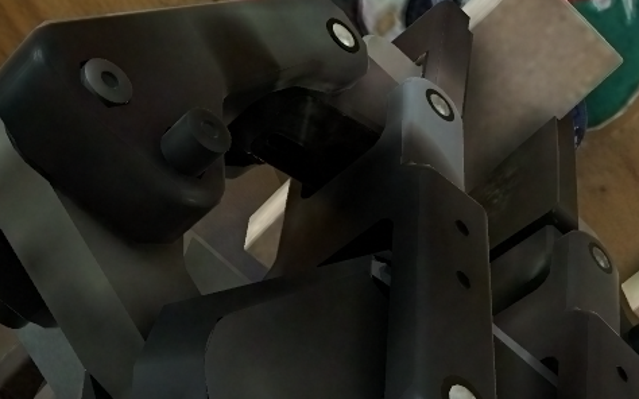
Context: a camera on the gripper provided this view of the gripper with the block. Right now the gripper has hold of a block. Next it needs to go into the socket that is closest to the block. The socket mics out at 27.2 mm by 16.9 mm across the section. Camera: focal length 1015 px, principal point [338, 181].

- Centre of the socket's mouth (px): [235, 297]
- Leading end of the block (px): [290, 271]
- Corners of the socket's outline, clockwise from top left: [192, 236], [288, 318], [280, 362], [176, 274]
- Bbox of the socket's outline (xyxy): [176, 236, 288, 362]
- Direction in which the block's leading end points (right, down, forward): [-0.69, 0.67, 0.28]
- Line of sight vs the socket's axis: 64°
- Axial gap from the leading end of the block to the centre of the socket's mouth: 10.8 mm
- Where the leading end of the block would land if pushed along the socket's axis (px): [255, 303]

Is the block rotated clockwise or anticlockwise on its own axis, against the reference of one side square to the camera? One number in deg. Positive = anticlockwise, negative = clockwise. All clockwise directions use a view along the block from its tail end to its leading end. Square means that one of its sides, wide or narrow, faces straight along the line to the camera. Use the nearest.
+18

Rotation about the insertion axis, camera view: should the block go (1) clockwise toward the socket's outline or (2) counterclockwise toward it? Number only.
1

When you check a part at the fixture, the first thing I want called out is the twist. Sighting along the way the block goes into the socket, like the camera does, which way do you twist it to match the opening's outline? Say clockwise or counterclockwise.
clockwise

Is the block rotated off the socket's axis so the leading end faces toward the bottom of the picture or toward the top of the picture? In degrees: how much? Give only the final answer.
Down, 1°

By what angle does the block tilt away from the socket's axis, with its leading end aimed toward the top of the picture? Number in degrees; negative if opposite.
-1

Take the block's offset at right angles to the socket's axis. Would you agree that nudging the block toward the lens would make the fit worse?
No

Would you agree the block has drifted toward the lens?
No

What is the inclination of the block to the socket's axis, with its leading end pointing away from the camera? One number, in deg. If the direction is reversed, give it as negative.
-1
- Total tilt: 1°
